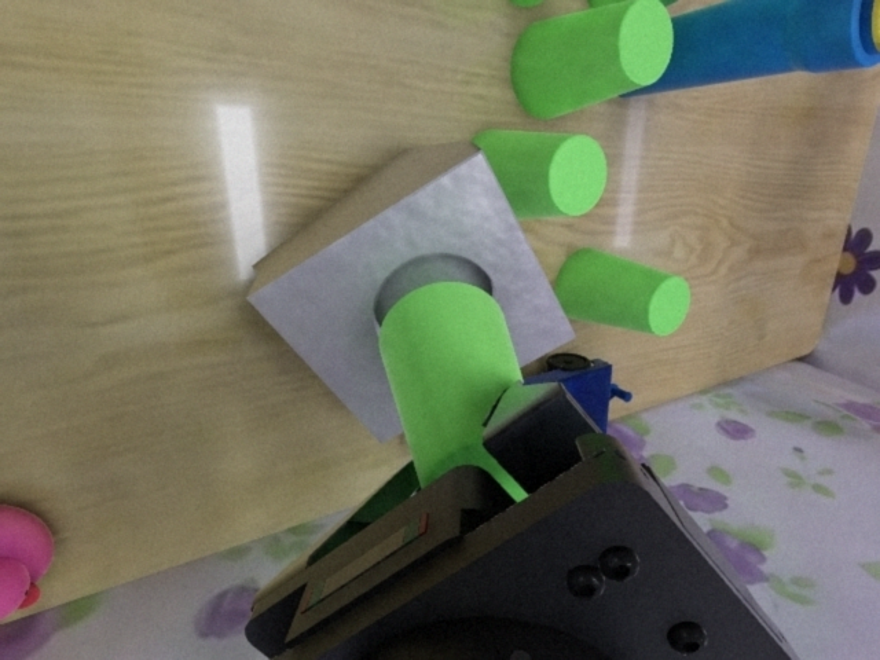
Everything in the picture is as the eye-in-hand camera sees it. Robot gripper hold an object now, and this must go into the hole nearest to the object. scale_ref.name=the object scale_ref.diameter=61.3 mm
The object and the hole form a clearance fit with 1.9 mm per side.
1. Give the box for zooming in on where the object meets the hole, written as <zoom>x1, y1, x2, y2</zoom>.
<zoom>260, 150, 580, 470</zoom>
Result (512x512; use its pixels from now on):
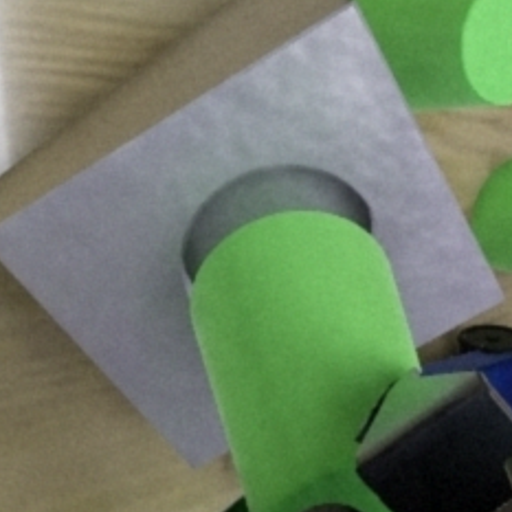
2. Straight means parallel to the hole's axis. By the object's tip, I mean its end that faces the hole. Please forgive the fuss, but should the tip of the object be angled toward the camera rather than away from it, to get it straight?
No
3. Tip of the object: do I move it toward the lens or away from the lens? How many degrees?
Away from the lens, 5°
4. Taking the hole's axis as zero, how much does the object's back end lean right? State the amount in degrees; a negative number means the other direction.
1
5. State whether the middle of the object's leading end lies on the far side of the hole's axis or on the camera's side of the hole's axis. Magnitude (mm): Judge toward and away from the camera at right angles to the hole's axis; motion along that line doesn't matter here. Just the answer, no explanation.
Far side, 2.8 mm
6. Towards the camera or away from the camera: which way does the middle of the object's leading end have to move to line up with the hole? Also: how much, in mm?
Towards, 2.8 mm
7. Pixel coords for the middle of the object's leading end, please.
(293, 301)
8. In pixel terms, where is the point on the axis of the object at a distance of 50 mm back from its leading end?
(328, 417)
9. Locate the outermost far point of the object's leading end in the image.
(313, 374)
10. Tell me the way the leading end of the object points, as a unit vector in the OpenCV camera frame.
[-0.17, -0.56, 0.81]
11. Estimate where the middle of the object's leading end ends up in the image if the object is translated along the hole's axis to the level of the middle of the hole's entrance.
(284, 268)
